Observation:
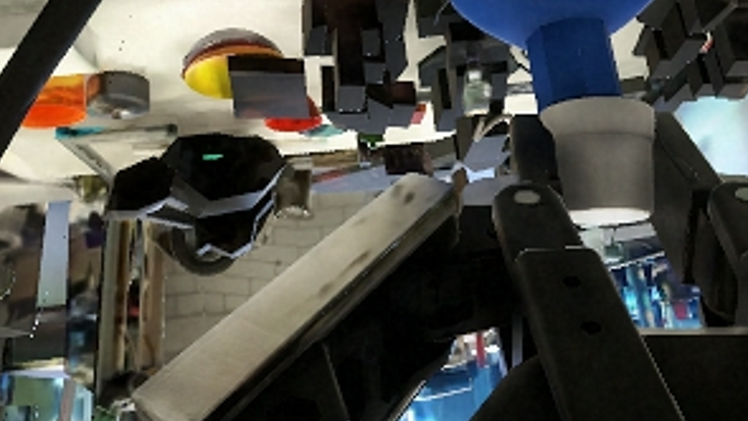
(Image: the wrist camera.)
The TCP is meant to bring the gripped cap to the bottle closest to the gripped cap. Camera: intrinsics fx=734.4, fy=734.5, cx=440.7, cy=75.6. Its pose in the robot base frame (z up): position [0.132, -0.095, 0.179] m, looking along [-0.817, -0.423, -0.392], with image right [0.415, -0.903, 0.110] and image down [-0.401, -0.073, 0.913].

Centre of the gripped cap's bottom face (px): (595, 114)
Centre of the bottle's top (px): (581, 108)
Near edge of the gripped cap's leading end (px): (592, 96)
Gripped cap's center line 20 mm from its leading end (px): (601, 203)
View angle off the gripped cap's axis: 73°
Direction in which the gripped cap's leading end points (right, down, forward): [0.01, -0.94, 0.35]
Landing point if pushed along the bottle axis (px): (592, 100)
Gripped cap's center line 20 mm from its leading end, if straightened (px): (613, 201)
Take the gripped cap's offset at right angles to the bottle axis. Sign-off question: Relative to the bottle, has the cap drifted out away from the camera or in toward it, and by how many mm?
In toward the camera, 3.7 mm
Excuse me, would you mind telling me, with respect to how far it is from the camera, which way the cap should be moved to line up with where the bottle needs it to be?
Farther from the camera
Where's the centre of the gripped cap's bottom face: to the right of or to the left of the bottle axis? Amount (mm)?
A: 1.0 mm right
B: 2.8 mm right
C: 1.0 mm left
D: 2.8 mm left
B
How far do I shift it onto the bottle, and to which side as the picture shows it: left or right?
2.8 mm to the left
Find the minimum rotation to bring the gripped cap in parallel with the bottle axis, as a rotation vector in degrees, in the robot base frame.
[5, 6, 0]
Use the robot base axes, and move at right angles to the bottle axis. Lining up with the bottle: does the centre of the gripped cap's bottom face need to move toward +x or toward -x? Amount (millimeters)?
-x, 4.6 mm
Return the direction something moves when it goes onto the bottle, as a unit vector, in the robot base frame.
[0.00, 0.00, -1.00]
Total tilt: 7°
